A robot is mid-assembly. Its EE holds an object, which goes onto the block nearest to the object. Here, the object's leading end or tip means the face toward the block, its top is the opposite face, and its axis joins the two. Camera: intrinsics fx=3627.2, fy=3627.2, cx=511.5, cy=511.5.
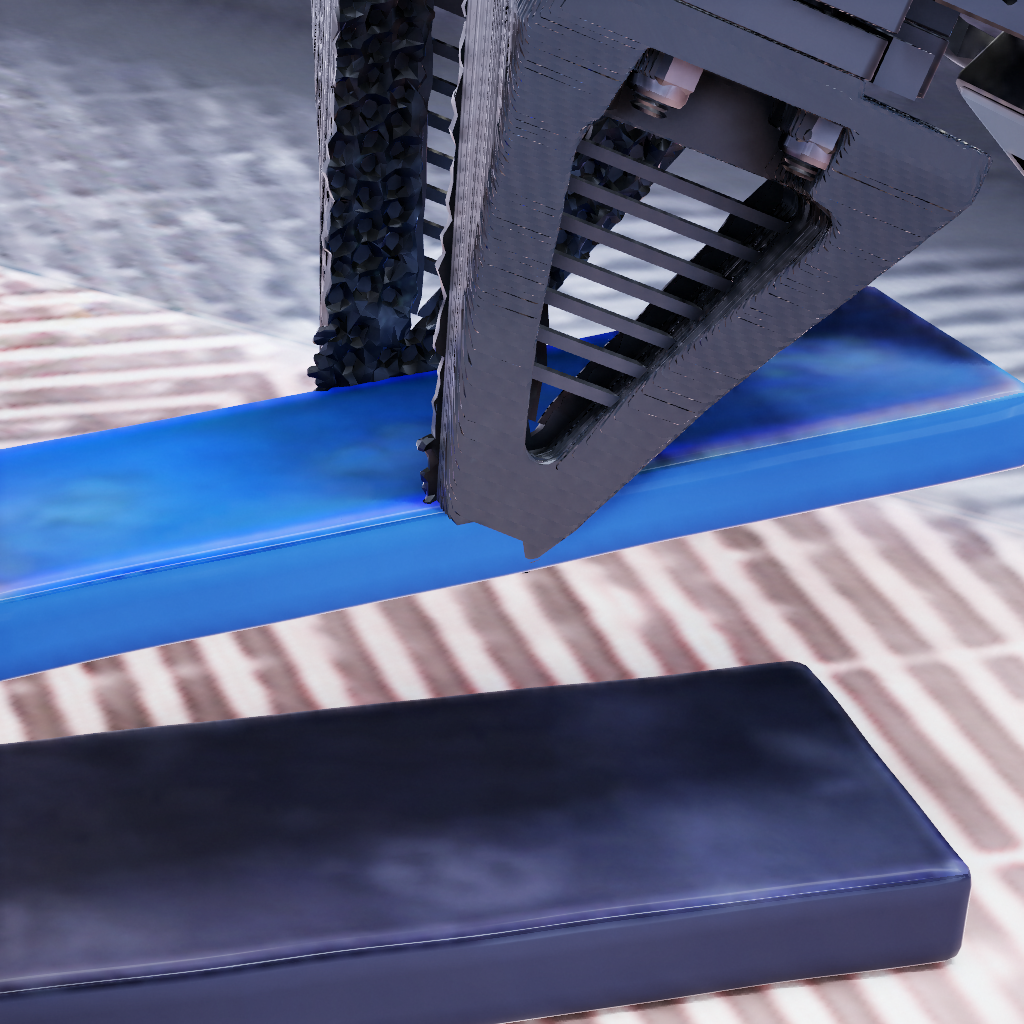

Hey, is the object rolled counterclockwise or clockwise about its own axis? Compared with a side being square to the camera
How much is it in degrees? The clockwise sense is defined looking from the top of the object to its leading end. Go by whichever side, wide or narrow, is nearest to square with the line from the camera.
Counterclockwise, 16 degrees
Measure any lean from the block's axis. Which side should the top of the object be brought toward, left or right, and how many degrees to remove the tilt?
Right, 9°
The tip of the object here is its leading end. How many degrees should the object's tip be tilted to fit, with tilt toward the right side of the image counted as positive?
-9°
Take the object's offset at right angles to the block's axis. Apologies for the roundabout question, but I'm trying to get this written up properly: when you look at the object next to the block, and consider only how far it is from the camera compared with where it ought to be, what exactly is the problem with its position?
It's too far from the camera
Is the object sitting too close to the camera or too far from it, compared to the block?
Too far
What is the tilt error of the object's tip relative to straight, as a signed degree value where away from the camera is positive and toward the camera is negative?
-4°
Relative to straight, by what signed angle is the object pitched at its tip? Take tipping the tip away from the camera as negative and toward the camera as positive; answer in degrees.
+4°
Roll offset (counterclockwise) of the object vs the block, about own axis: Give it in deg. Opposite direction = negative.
1
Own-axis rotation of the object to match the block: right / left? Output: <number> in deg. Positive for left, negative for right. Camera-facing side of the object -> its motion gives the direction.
1
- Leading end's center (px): (467, 508)
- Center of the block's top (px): (419, 809)
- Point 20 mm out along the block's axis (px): (427, 683)
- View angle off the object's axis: 69 degrees
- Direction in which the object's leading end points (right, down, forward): [0.09, 0.93, 0.36]
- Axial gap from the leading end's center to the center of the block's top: 46.3 mm
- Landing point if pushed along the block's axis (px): (448, 804)
